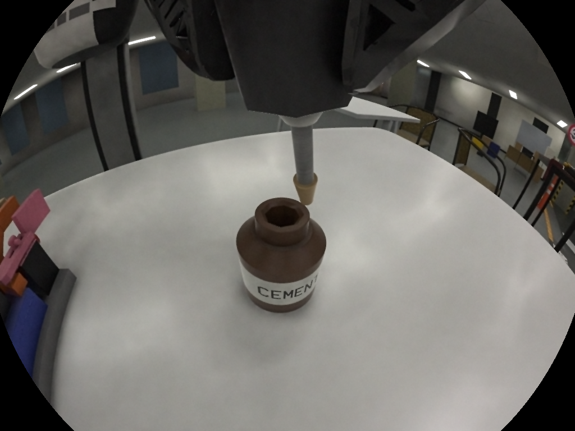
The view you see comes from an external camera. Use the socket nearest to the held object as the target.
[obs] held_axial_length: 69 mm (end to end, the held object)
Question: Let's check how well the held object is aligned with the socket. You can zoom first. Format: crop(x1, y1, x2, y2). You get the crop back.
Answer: crop(210, 90, 370, 250)
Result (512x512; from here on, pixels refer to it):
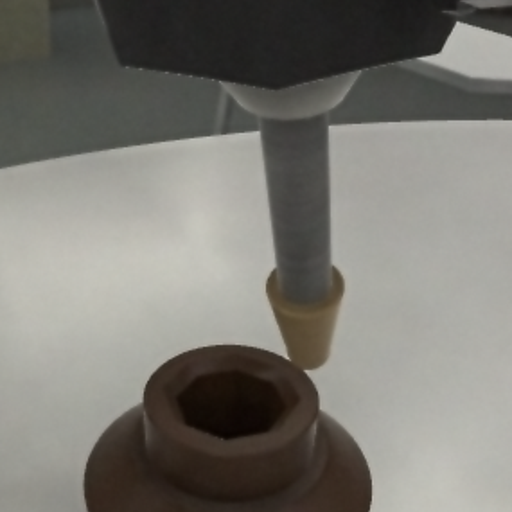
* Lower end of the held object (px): (309, 359)
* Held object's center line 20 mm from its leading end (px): (301, 236)
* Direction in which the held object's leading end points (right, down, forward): [0.11, 0.47, 0.87]
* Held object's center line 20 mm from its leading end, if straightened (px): (329, 189)
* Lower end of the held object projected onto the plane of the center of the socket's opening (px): (301, 423)

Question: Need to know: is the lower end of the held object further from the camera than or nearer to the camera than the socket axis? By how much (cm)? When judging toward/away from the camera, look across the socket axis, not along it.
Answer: Nearer, 0.45 cm

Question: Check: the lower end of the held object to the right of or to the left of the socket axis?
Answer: Right

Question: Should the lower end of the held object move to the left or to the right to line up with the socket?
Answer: Left

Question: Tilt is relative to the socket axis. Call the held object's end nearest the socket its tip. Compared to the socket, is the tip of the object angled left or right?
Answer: Right.

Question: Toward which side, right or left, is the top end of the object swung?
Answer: left

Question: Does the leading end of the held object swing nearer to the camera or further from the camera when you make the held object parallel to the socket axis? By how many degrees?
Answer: Nearer, 23 degrees

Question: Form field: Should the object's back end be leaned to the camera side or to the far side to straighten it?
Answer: The back end should be leaned 23° to the far side.
